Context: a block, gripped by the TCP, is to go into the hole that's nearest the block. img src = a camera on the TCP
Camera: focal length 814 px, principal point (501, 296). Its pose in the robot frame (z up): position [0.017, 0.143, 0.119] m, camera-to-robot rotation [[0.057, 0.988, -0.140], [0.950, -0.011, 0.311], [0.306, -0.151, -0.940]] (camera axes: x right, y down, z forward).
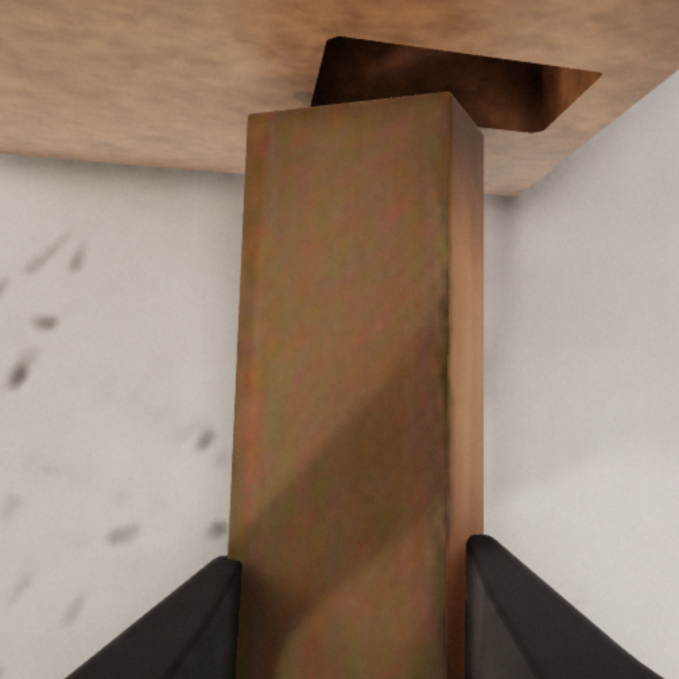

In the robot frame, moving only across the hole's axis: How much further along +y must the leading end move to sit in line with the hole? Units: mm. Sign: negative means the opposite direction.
8.5

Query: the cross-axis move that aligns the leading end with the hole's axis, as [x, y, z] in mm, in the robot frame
[0.4, 8.5, 1.6]

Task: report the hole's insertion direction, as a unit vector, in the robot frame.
[-1.00, 0.05, 0.00]

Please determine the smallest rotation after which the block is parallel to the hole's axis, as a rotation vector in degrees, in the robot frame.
[0, 0, 0]

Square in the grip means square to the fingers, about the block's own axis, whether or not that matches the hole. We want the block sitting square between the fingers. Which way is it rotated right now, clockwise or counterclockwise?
Right now it's rotated counterclockwise, by 23°.

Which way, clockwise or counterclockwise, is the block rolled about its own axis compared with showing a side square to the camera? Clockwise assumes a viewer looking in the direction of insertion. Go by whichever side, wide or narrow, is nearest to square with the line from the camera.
counterclockwise

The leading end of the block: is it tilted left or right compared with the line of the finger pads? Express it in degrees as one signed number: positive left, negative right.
1

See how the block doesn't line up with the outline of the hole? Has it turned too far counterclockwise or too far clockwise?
counterclockwise
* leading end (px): (370, 123)
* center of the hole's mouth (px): (450, 91)
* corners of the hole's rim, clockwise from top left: (328, 34), (605, 73), (540, 133), (308, 108)
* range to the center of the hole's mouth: 9.3 cm
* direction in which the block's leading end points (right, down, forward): [-0.01, -0.99, 0.16]
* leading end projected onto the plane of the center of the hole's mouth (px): (370, 88)
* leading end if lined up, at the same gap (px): (450, 126)
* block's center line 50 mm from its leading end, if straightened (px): (363, 606)
